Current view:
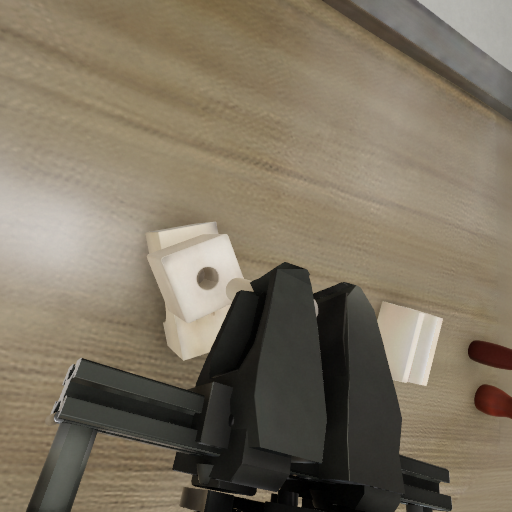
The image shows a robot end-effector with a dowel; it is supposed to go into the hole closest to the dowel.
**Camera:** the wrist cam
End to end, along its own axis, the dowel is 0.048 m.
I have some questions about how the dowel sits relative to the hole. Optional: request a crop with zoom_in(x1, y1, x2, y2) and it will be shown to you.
zoom_in(190, 240, 290, 340)
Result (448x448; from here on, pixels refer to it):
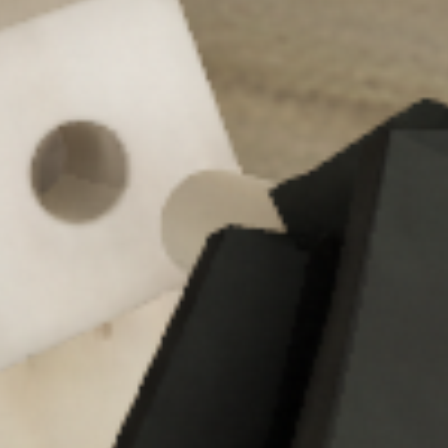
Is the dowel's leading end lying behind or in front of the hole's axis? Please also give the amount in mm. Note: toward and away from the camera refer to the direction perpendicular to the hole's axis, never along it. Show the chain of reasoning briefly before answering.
Leading end at (210, 223), hole at (81, 172)
Gap along the axis ≈ 19.8 mm
Pushed straight in, it lands at (123, 198)
Its miss has a component of 47.9 px away from the viewer
Scale that way ≈ 10.11 px/mm
Offset = 47.9 / 10.11 = 4.7 mm
Answer: 4.7 mm behind
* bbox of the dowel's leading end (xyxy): [157, 167, 261, 279]
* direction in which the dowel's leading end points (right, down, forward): [-0.42, -0.05, 0.91]
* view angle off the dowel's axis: 23°
